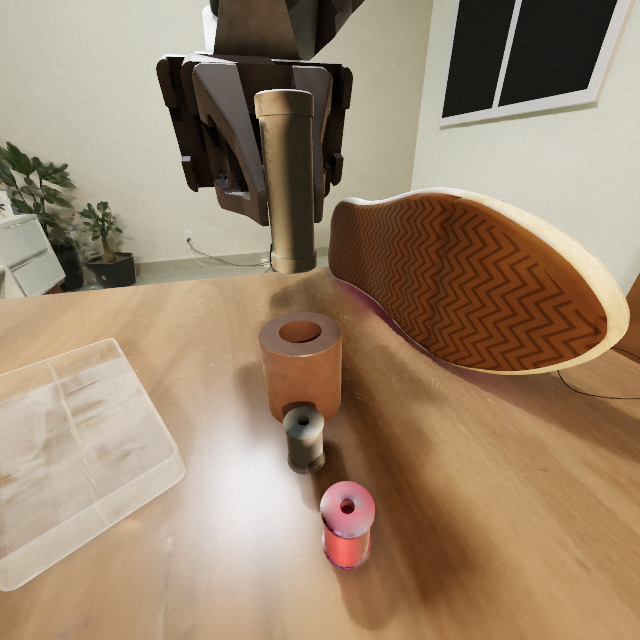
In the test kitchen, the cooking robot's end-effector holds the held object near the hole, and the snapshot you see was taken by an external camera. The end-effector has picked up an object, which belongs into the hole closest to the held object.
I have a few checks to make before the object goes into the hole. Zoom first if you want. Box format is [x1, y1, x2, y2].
[130, 50, 470, 390]
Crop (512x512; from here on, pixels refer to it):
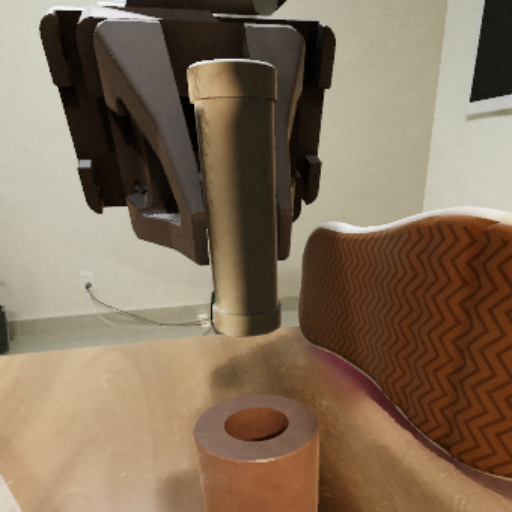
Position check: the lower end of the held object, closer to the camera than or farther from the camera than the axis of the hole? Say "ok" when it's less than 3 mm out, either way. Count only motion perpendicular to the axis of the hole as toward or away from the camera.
ok
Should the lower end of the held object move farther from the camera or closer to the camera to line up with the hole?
closer
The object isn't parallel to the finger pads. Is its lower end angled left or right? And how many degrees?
left, 0.2°
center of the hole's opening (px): (256, 423)
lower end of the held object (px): (248, 326)
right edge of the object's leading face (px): (281, 324)
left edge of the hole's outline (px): (223, 425)
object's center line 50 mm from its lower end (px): (235, 129)
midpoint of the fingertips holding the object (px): (244, 240)
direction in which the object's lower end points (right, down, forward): [0.02, 0.87, 0.50]
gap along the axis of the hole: 34 mm
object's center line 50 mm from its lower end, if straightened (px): (234, 129)
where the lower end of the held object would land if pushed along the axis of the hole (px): (254, 420)
